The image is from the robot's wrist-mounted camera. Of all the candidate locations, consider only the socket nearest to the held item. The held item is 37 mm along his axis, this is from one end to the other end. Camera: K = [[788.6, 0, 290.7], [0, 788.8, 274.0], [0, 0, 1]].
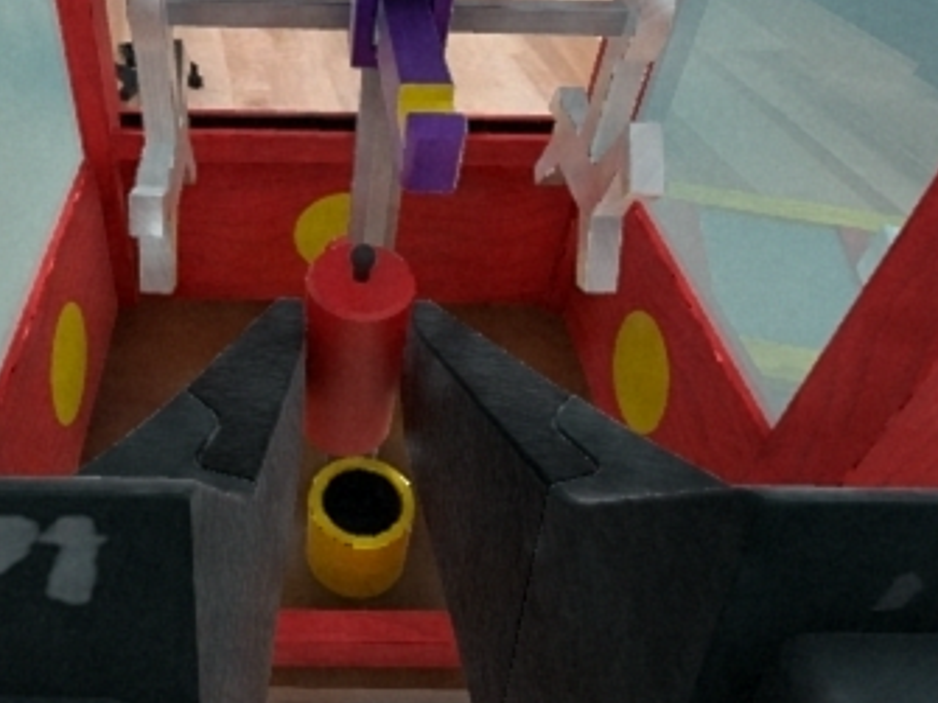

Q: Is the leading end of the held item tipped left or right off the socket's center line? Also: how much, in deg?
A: 0.9° left

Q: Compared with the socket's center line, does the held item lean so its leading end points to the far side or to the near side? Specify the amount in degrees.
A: 4.8° to the far side

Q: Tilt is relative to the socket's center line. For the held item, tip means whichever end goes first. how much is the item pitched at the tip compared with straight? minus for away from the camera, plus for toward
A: -4.8°

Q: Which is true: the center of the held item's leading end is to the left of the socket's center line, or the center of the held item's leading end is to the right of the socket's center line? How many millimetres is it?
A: 4 mm left

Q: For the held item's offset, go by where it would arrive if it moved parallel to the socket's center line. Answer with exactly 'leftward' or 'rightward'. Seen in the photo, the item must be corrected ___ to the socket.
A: rightward

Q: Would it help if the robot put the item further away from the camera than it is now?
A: Yes

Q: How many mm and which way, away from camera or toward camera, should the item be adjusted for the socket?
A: 8 mm away from the camera.
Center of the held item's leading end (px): (344, 420)
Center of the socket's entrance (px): (361, 500)
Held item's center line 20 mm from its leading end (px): (354, 337)
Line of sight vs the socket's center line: 34.2°
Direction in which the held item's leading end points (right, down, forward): [-0.02, 0.71, 0.71]

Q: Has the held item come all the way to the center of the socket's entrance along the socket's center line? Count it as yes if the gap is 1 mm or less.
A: No
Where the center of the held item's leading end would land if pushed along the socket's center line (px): (334, 534)
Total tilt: 4.9°
